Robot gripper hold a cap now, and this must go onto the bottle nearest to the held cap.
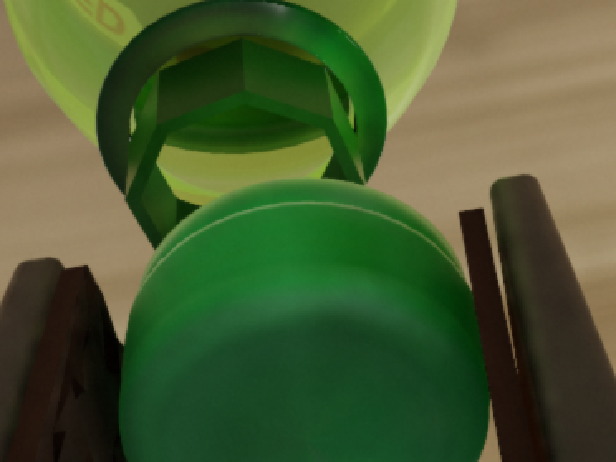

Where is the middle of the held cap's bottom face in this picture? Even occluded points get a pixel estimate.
(304, 315)
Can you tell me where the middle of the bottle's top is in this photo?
(247, 195)
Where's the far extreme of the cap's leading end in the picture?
(312, 437)
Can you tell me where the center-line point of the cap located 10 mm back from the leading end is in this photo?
(306, 394)
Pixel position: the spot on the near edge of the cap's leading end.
(295, 176)
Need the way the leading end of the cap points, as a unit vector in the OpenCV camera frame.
[-0.08, -0.52, 0.85]
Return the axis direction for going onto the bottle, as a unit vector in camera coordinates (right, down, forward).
[-0.14, -0.52, 0.84]
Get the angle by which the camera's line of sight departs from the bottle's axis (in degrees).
34°
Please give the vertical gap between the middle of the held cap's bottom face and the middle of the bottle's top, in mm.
23 mm
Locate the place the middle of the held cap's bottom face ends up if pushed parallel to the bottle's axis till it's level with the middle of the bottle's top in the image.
(289, 172)
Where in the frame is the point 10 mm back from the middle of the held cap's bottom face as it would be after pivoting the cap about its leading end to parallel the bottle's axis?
(313, 393)
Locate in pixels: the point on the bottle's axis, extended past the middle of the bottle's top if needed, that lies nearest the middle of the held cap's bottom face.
(254, 341)
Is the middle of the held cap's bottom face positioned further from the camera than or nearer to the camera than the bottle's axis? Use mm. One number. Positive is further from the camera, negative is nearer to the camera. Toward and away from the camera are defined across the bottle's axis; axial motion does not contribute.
-2
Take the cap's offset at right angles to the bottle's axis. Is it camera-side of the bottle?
Yes.
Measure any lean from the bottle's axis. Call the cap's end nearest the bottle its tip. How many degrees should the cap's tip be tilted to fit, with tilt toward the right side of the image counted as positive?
-3°
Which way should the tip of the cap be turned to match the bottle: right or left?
Left
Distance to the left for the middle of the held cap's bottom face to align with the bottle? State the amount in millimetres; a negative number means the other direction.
5
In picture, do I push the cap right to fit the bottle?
No
